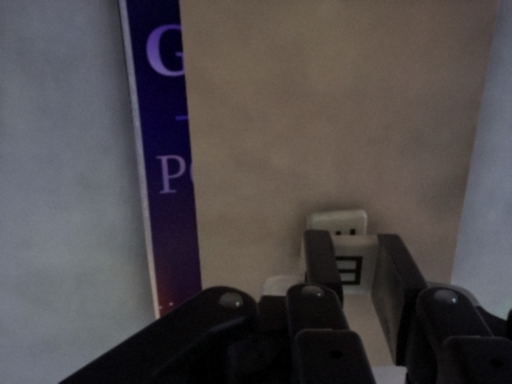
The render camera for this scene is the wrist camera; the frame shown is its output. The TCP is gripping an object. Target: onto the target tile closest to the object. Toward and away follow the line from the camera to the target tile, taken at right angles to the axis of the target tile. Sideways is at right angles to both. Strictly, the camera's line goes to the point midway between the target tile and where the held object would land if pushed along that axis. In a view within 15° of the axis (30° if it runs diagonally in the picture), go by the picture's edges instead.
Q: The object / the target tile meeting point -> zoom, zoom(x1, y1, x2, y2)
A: zoom(290, 200, 410, 320)
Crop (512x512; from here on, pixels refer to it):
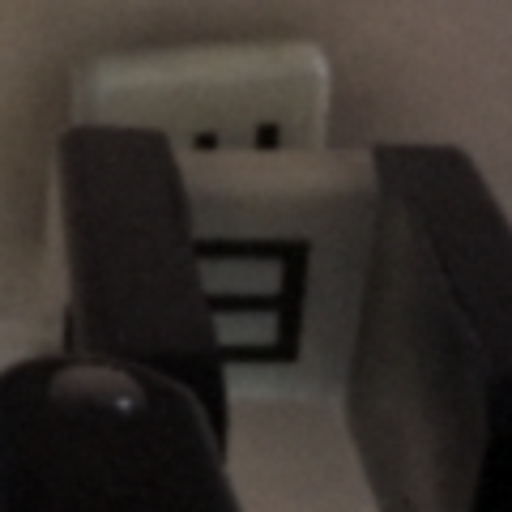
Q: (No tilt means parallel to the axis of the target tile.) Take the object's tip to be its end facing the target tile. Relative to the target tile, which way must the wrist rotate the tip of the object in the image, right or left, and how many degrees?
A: Left, 9 degrees
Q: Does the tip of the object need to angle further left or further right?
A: Further left
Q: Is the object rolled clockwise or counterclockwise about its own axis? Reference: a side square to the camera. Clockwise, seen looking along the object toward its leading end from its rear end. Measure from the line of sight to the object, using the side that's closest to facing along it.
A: clockwise
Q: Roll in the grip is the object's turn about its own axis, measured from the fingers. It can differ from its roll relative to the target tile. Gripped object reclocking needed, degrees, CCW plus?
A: -3°
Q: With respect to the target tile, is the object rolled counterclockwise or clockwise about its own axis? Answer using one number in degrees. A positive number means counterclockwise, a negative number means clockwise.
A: 0
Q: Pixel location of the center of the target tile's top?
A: (203, 177)
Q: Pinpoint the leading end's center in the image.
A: (239, 256)
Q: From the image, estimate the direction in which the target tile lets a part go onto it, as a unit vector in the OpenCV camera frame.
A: [-0.11, -0.46, 0.88]
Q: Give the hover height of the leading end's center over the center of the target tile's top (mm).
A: 11.4
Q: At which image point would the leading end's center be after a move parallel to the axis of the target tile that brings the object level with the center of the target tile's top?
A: (202, 172)
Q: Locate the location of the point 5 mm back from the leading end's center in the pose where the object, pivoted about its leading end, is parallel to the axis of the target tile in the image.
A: (256, 296)
